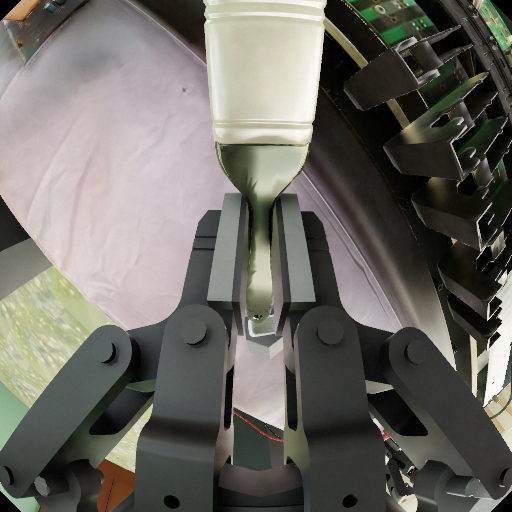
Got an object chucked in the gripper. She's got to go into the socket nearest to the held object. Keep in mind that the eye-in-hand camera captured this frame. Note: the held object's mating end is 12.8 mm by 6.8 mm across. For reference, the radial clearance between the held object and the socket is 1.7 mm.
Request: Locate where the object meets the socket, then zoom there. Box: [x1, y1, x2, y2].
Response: [210, 260, 310, 360]
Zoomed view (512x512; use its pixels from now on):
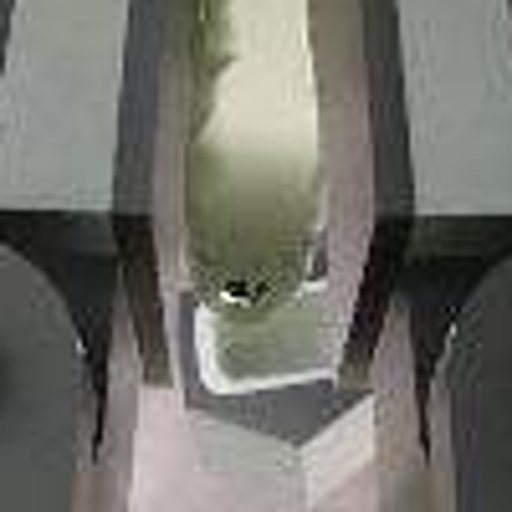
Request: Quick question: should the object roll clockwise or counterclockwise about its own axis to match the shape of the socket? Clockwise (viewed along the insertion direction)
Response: Counterclockwise
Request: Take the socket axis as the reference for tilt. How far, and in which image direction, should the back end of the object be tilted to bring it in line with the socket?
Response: 4.2° to the left
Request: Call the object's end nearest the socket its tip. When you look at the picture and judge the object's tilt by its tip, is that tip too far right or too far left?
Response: The tip is too far left.
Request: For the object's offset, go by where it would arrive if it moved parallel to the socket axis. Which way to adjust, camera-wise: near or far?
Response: Near.
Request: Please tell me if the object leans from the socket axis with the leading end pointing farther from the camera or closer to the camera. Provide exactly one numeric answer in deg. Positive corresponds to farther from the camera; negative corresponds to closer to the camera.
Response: +4.1
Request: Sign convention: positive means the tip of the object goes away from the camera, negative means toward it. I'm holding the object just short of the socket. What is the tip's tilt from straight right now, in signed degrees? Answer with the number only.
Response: 4.1
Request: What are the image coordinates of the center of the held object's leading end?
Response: (245, 302)
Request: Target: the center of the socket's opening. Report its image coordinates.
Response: (283, 334)
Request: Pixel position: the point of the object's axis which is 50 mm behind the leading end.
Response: (250, 54)
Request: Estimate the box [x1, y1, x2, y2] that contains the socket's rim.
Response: [208, 285, 361, 385]
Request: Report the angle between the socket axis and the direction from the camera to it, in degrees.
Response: 25.2 degrees
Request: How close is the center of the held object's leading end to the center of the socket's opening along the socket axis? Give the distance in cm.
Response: 0.17 cm
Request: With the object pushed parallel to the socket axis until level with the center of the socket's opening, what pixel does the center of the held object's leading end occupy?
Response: (246, 309)
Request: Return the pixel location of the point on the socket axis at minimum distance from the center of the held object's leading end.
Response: (282, 328)
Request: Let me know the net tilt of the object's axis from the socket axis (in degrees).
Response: 5.9 degrees
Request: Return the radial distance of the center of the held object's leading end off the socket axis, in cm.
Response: 0.55 cm
